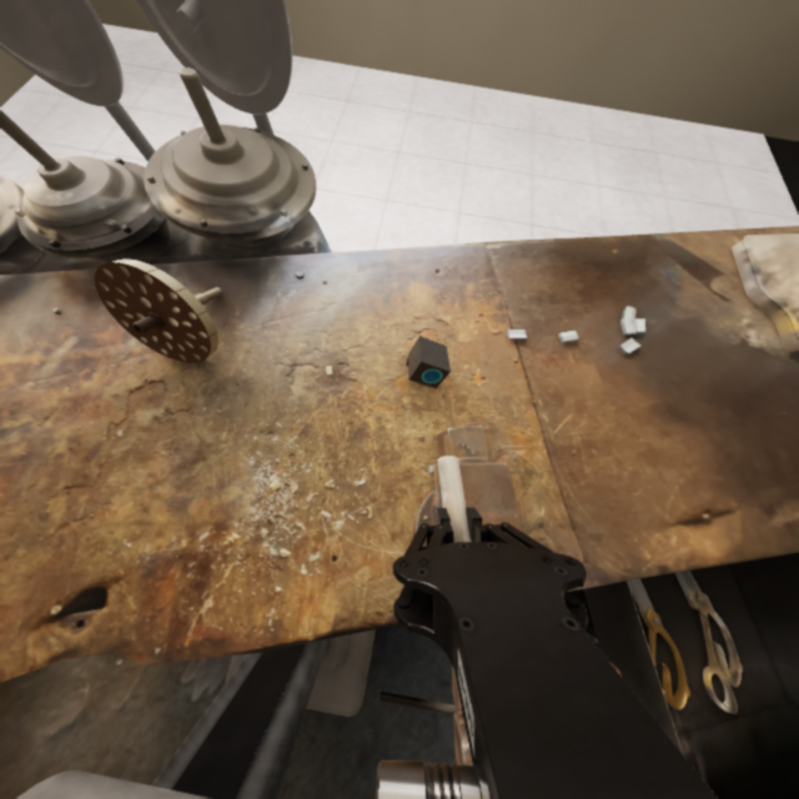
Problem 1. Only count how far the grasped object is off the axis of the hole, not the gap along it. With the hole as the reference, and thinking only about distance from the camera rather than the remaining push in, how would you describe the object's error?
Closer to the camera than the target

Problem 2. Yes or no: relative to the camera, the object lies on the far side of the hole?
No

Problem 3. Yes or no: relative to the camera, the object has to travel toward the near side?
No

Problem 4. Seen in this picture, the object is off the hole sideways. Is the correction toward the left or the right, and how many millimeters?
Toward the left, 7 mm

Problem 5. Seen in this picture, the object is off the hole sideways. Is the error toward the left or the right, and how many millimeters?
Toward the right, 7 mm

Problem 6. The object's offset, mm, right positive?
7 mm

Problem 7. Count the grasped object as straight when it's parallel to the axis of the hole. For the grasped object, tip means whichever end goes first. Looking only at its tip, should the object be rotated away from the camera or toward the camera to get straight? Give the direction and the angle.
Away from the camera, 4.9°

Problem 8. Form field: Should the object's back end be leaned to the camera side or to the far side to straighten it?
The back end should be leaned 4.9° to the camera side.
